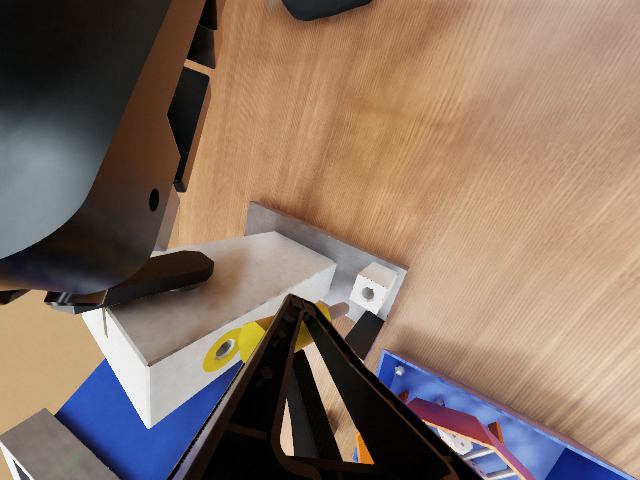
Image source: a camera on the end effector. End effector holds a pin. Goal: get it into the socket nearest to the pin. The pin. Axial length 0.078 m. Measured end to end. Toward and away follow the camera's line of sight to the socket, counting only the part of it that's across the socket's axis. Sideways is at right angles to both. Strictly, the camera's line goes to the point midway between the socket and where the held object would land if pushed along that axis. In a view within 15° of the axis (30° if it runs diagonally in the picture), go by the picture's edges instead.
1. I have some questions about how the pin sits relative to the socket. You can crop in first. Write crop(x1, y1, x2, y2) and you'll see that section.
crop(290, 260, 390, 360)
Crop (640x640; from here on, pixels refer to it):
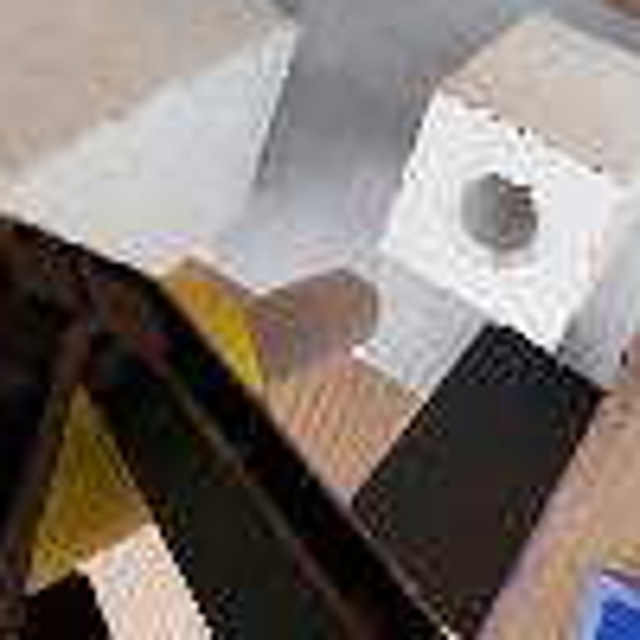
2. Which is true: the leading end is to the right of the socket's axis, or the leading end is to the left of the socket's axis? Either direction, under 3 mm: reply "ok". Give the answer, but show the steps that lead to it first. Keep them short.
Leading end at [363, 299], socket at [493, 218]
Gap along the axis ≈ 28.2 mm
Pushed straight in, it lands at [459, 201]
Its miss has a component of 36.4 px to the left
Scale that way ≈ 8.7 px/mm
Offset = 36.4 / 8.7 = 4.2 mm
So: Left
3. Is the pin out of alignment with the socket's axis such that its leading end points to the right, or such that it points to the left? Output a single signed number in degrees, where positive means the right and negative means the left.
9
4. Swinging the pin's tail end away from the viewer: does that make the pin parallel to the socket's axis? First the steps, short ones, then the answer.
Leading end at [363, 299]
30 mm back along its center line: [215, 361]
If it were straight, that would be at [218, 449]
The difference has a component of 49.3 px toward the viewer
At about 8.95 px/mm, that's 49.3 / 8.95 = 5.5 mm
Its tail end leans asin(5.5 / 30) = 11° that way, so its leading end points away from the viewer
So: Yes
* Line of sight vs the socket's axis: 30 deg
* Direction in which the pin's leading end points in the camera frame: [0.53, 0.10, 0.84]
